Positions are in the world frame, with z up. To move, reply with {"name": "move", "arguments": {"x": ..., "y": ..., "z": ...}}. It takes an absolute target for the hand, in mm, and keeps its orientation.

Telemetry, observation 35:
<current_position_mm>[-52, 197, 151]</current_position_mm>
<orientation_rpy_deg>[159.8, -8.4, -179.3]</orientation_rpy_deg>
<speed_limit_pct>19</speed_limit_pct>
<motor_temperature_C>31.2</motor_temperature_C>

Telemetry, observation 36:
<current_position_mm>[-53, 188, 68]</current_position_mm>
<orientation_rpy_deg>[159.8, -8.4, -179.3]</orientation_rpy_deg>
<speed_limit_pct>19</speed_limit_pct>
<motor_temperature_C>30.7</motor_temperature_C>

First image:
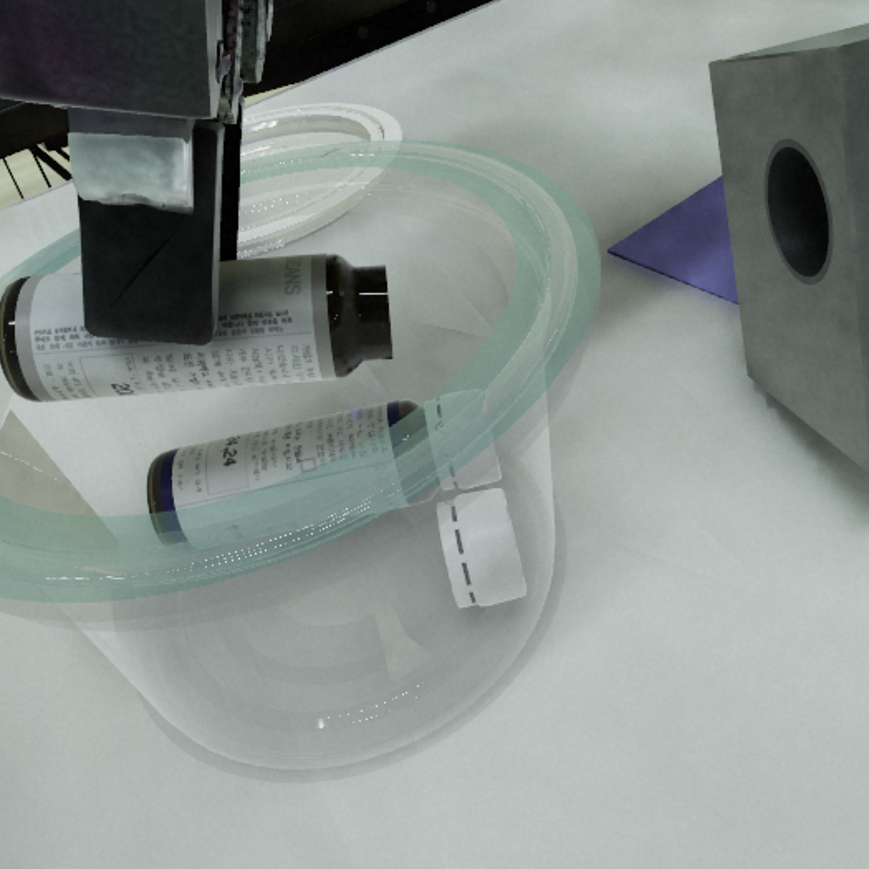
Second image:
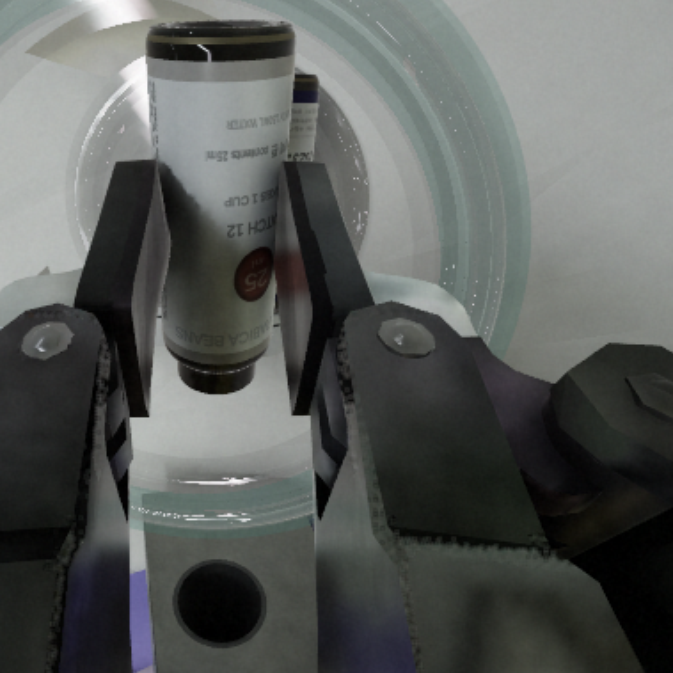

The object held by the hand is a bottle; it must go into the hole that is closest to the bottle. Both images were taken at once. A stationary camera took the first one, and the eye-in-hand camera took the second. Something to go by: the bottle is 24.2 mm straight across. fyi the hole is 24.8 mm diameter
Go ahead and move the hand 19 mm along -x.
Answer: {"name": "move", "arguments": {"x": -72, "y": 188, "z": 68}}
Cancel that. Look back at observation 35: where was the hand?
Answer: [-52, 197, 151]
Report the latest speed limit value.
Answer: 19%
